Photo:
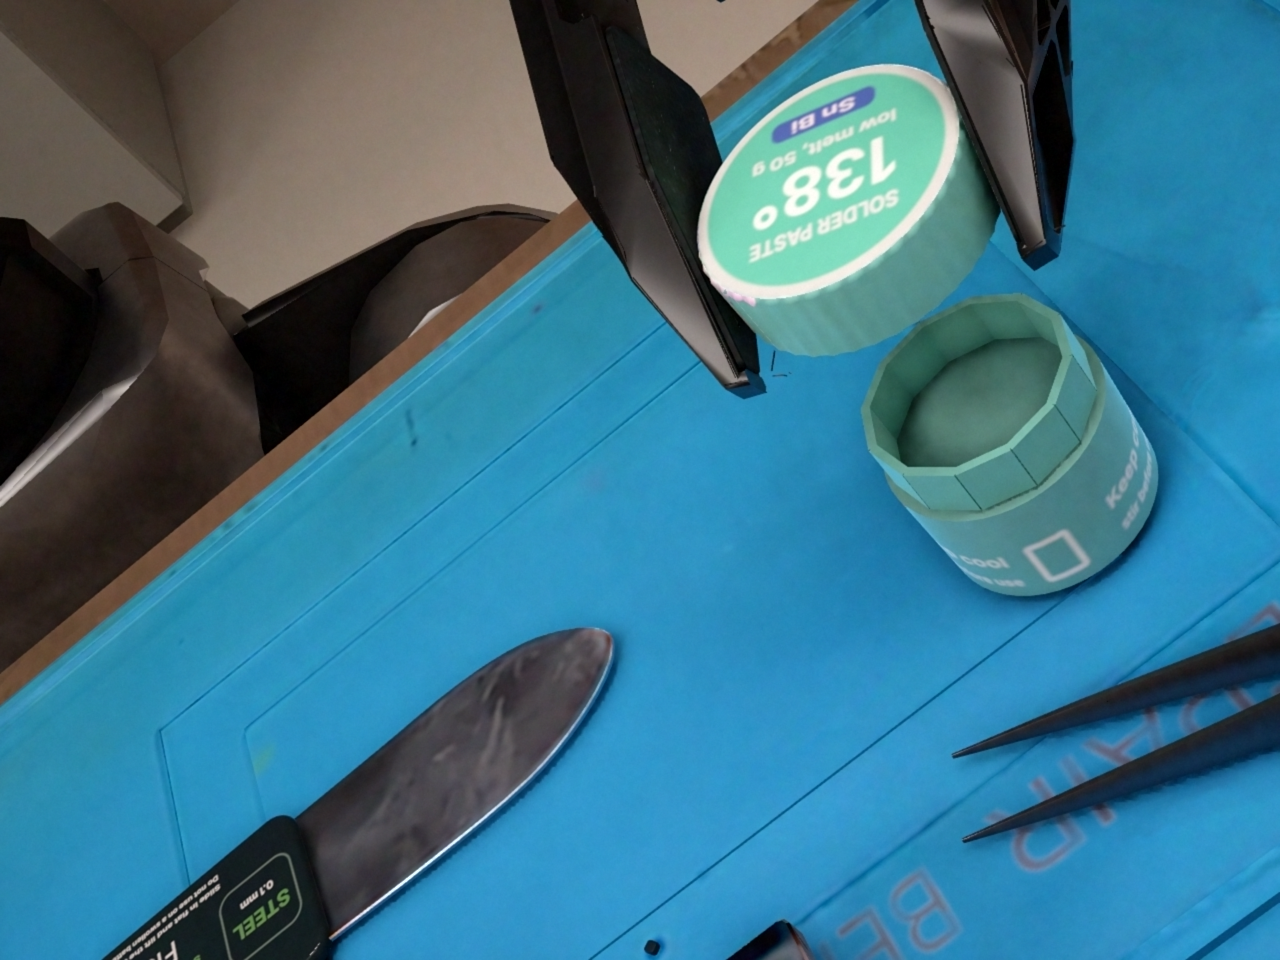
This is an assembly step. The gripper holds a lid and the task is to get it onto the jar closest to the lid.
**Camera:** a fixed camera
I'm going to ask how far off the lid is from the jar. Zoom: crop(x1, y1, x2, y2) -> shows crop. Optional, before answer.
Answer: crop(610, 20, 1220, 630)
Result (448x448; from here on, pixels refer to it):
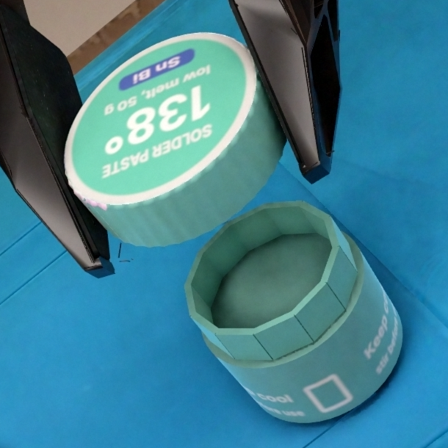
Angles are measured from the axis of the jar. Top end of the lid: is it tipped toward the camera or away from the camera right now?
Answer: toward
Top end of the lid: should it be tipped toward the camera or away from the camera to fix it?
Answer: away
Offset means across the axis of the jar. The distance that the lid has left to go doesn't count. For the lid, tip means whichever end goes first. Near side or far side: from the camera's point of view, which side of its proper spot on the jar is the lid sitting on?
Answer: Near side
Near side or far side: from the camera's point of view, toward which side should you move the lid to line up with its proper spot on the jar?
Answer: Far side
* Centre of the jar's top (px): (259, 266)
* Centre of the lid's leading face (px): (189, 159)
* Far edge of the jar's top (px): (226, 222)
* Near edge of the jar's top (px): (295, 315)
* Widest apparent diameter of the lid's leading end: 220 px
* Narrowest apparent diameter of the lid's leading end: 137 px
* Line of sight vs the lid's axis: 50.5°
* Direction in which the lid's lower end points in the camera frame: [0.54, 0.53, 0.65]
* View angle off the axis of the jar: 47.4°
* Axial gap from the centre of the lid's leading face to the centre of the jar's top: 32.5 mm
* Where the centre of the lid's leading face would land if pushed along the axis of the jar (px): (270, 269)
